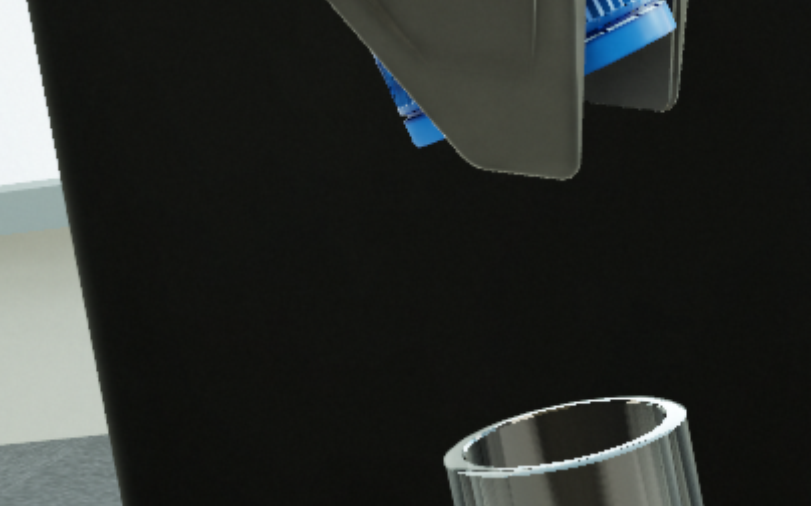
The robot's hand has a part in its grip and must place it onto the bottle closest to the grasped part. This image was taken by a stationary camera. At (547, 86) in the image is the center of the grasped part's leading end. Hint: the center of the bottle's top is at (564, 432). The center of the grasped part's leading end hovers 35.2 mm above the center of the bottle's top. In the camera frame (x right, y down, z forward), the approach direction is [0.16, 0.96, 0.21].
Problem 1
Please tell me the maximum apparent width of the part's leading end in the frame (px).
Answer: 287 px
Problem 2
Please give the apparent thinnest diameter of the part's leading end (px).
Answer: 12 px
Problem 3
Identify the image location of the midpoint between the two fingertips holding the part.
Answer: (570, 136)
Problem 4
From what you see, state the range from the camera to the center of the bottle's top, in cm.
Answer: 31.7 cm
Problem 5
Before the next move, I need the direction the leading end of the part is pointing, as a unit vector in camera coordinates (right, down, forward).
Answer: [0.41, 0.90, 0.13]
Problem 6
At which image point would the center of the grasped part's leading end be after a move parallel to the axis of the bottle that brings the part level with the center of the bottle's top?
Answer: (606, 386)
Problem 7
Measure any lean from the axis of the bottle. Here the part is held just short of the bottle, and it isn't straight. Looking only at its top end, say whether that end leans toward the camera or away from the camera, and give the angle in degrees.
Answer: Away from the camera, 6°
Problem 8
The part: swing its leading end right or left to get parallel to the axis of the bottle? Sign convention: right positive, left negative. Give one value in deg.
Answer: -14
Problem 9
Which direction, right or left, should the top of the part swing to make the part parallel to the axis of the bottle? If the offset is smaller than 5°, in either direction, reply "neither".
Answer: right
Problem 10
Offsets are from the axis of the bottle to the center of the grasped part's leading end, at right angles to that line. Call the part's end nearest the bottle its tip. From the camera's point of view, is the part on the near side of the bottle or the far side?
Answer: The far side.
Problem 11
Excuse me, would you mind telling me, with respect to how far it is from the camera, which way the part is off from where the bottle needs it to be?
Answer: Too far from the camera
